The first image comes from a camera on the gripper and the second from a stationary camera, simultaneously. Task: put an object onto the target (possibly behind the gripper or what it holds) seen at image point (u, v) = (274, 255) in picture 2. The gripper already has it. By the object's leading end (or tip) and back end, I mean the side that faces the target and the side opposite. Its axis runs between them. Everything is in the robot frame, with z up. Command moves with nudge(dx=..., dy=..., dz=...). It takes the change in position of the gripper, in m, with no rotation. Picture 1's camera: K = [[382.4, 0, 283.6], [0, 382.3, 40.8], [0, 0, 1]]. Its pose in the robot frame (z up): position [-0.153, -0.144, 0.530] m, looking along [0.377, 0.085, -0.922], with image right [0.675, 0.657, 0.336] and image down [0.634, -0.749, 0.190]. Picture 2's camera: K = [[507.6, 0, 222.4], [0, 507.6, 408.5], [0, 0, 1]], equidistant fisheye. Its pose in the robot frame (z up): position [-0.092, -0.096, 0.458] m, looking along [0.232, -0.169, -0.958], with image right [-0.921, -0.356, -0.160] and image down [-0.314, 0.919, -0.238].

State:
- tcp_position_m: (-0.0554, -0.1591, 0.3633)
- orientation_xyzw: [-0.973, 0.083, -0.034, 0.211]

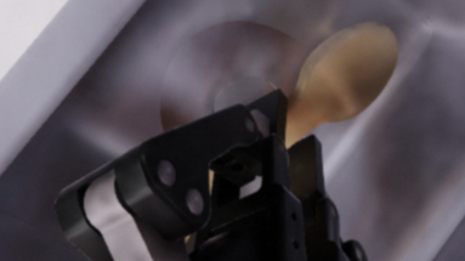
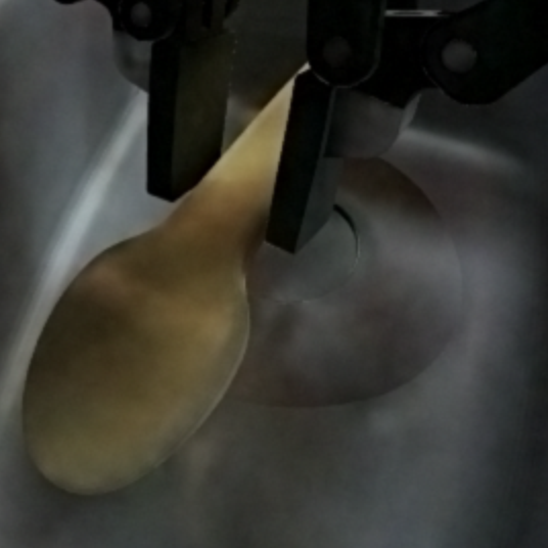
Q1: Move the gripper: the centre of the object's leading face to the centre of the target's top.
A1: nudge(dx=-0.0026, dy=0.0035, dz=-0.0204)

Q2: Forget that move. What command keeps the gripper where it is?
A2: nudge(dx=0.0000, dy=0.0000, dz=0.0000)
